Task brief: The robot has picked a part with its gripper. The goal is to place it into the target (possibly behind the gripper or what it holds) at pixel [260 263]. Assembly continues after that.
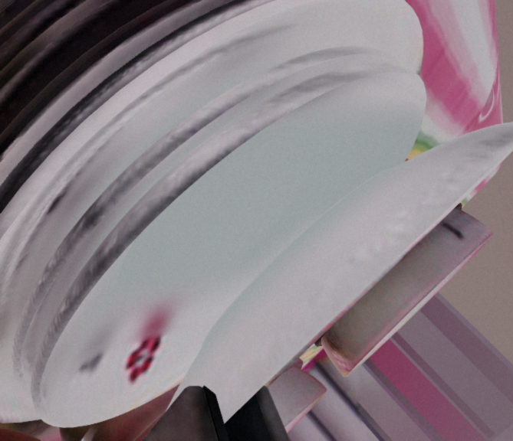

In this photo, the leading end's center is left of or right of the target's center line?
right

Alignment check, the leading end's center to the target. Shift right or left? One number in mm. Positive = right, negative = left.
-10.2

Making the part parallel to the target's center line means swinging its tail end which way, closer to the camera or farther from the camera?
closer

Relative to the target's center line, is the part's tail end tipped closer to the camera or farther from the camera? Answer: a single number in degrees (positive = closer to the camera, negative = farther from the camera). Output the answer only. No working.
-6
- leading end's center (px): [301, 262]
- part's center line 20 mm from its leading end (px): [343, 306]
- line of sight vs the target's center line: 74 degrees
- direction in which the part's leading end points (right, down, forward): [-0.68, -0.71, 0.19]
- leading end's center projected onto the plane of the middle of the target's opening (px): [283, 242]
